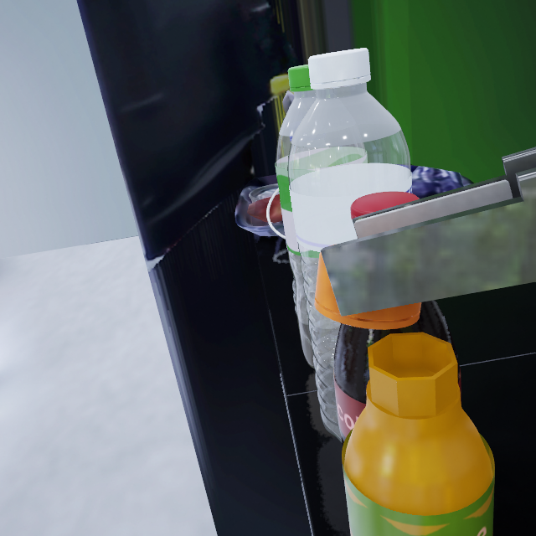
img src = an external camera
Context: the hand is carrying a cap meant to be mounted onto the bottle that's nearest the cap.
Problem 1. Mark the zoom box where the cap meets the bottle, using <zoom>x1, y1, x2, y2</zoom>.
<zoom>210, 230, 470, 490</zoom>
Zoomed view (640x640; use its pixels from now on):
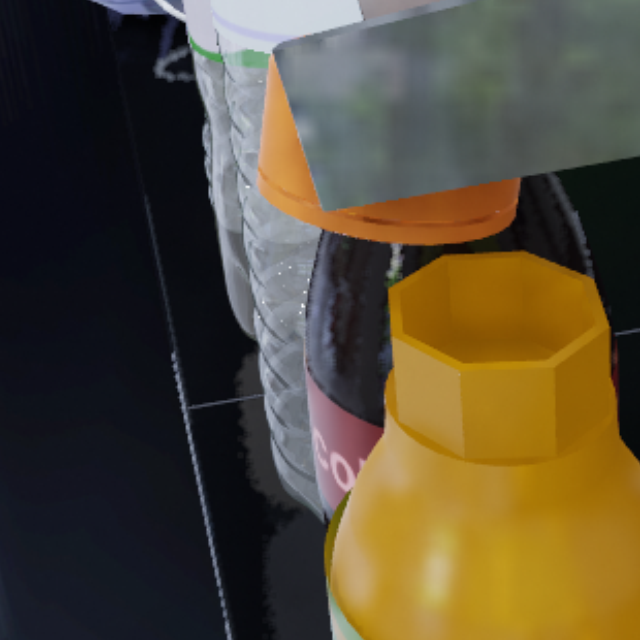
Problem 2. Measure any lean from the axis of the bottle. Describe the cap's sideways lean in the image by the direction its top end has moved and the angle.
Right, 10°
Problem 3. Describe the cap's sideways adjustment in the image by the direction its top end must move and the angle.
Left, 10°
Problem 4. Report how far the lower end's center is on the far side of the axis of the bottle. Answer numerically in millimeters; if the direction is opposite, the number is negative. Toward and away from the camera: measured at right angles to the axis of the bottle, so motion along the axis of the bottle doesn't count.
8.8
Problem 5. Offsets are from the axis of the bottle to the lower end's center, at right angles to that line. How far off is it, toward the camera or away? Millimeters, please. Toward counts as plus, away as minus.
-8.8 mm
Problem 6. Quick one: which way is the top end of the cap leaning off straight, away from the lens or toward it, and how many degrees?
Away from the lens, 8°
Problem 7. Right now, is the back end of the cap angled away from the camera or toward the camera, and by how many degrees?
Away from the camera, 8 degrees
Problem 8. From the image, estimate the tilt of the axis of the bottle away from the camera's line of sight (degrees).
56
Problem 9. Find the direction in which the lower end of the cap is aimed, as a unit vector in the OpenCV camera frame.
[-0.06, 0.95, 0.29]
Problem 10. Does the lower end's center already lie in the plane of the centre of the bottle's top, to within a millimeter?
No
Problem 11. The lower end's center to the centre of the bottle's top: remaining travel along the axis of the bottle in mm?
11.3 mm
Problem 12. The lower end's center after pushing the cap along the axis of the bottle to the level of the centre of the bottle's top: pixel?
(390, 271)
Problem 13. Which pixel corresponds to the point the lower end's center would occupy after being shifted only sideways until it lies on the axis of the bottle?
(490, 226)
